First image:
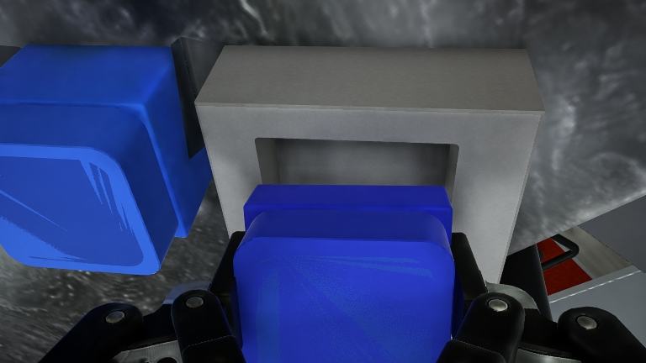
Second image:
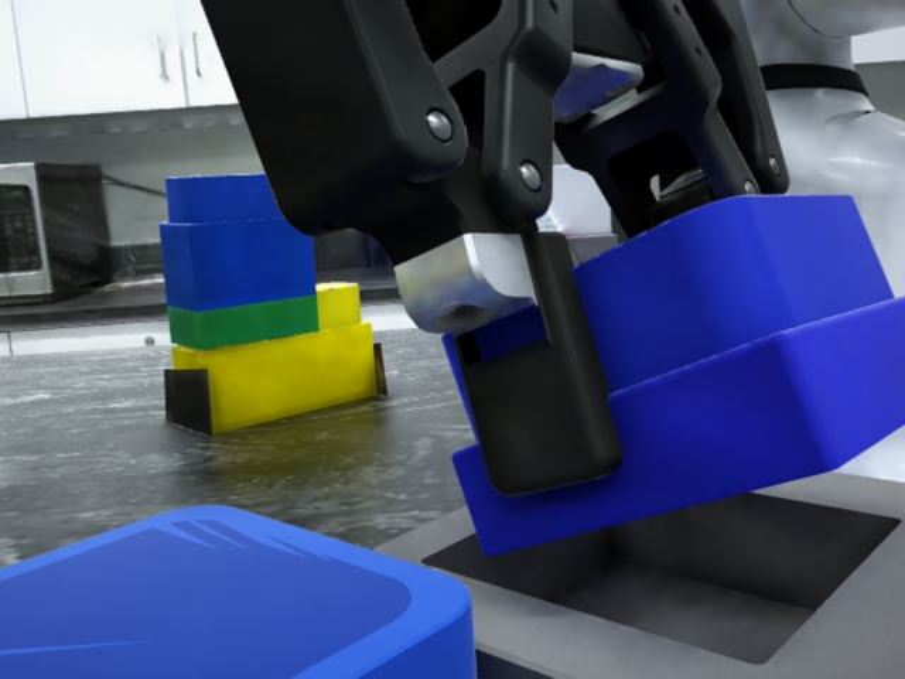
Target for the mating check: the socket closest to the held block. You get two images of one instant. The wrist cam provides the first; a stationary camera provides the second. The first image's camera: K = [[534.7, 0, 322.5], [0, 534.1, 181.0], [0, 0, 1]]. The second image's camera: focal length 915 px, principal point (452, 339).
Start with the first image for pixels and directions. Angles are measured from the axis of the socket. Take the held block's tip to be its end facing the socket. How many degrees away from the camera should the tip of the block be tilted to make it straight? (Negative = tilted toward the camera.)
-23°
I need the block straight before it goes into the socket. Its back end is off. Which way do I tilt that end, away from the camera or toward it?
Away from the camera.
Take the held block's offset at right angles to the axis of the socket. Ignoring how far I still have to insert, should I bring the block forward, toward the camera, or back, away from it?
I should bring it forward.
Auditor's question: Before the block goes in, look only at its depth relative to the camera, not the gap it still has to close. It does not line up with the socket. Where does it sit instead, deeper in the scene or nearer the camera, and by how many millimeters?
Deeper in the scene, 12.7 mm
